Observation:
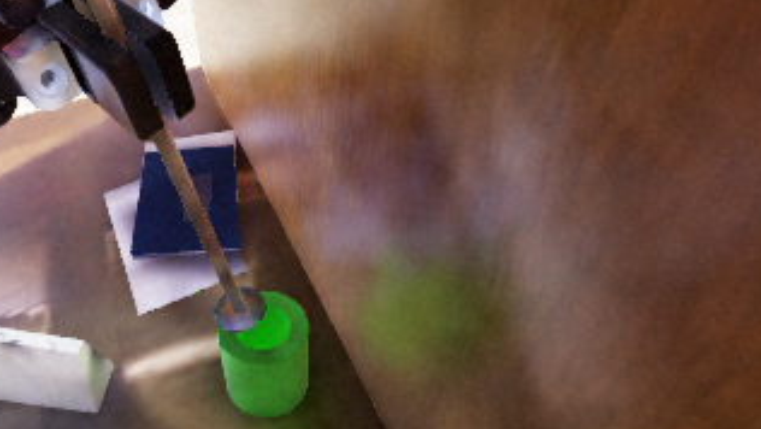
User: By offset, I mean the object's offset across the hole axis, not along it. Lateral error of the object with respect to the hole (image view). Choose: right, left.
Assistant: Left
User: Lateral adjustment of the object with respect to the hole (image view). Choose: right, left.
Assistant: Right
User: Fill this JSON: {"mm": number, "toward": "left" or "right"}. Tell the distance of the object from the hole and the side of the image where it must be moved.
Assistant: {"mm": 6.9, "toward": "right"}
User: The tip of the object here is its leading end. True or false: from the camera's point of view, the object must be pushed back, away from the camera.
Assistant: False
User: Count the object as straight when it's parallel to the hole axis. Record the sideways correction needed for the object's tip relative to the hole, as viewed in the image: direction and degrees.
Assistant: Left, 10°
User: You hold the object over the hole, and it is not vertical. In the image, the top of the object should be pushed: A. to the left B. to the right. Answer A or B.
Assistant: B
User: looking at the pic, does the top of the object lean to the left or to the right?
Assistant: left
